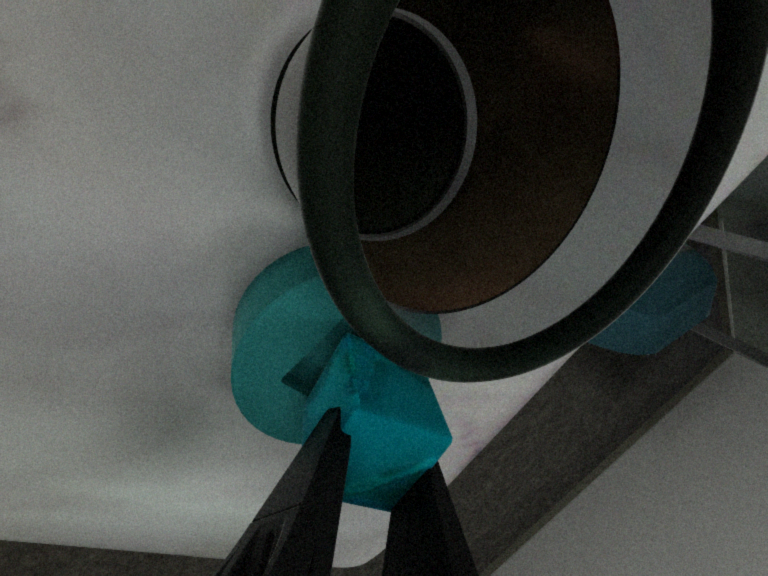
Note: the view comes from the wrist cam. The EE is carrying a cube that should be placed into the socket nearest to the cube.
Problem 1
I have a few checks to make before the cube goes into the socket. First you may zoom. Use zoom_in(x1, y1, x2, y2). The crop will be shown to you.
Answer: zoom_in(240, 250, 500, 510)
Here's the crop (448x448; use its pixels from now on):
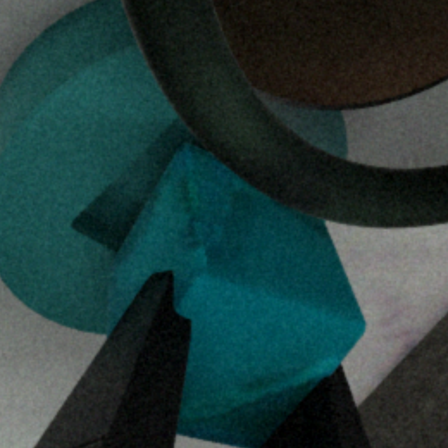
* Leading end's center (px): x=211, y=230
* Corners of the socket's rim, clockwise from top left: x=63, y=223, x=195, y=100, x=292, y=185, x=179, y=288
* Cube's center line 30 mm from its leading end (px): x=232, y=327
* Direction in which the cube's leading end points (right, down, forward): [-0.20, -0.39, 0.90]
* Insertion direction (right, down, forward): [-0.36, -0.44, 0.82]
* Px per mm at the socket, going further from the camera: 2.9
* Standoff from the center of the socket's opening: 9.0 mm
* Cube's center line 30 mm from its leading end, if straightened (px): x=256, y=330
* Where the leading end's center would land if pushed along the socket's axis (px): x=200, y=207
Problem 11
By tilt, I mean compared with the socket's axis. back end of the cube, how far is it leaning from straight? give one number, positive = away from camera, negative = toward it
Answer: -7.0°
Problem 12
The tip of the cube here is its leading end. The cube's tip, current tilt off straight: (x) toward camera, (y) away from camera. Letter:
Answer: y
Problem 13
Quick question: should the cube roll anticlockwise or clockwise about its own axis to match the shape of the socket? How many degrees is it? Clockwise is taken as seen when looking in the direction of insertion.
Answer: Clockwise, 17.9°
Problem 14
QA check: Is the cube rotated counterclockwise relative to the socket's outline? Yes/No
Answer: Yes
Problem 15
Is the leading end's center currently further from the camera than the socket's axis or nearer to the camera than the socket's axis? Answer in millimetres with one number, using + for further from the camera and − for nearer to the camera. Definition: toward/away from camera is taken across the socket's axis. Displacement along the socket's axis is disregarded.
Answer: 3.5
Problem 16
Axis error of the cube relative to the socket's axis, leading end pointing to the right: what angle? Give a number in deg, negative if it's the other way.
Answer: 7.8
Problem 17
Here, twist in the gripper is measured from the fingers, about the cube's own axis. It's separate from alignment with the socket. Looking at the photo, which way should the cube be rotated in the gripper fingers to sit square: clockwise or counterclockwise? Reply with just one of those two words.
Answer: clockwise
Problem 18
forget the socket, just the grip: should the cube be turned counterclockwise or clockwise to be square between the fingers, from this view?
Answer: clockwise
